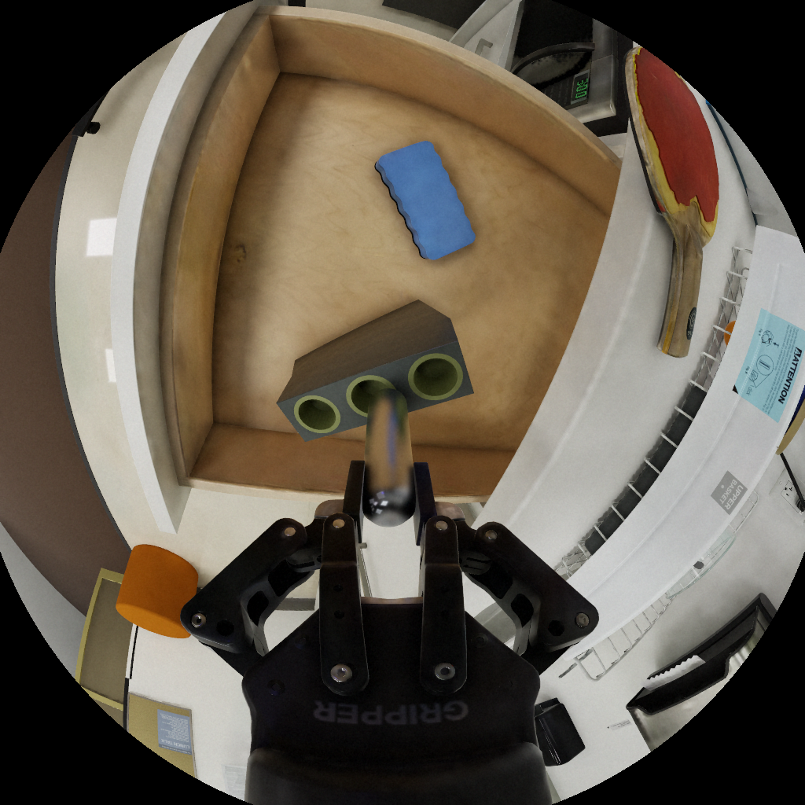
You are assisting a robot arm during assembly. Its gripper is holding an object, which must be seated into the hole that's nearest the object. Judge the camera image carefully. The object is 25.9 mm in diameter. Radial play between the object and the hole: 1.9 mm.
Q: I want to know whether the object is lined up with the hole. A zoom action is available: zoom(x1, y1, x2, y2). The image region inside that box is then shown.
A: zoom(270, 340, 480, 550)
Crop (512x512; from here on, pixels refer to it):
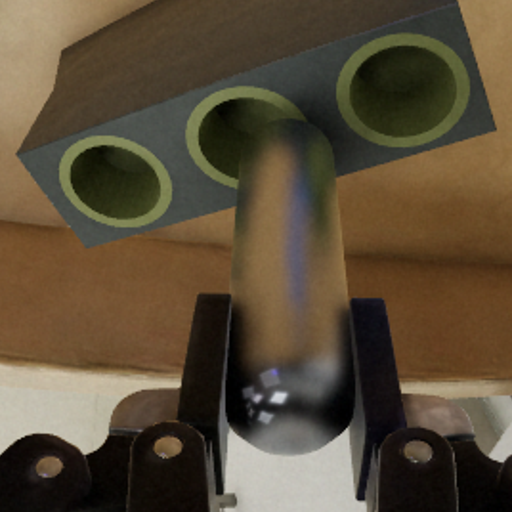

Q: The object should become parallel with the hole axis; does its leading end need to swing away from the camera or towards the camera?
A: towards

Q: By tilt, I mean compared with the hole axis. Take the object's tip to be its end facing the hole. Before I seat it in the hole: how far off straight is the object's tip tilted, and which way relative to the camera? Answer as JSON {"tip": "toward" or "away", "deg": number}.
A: {"tip": "away", "deg": 4.3}
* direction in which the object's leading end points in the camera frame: [-0.05, -0.54, 0.84]
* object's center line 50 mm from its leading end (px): (288, 277)
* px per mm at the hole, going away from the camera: 2.8
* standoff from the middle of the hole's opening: 6.1 mm
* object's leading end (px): (286, 155)

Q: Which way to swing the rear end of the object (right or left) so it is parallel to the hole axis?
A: left

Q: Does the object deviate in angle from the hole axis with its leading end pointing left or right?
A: left
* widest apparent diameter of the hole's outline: 102 px
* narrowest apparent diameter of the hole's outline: 82 px
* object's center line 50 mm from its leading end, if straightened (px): (274, 287)
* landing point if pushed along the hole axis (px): (288, 142)
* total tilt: 5.4°
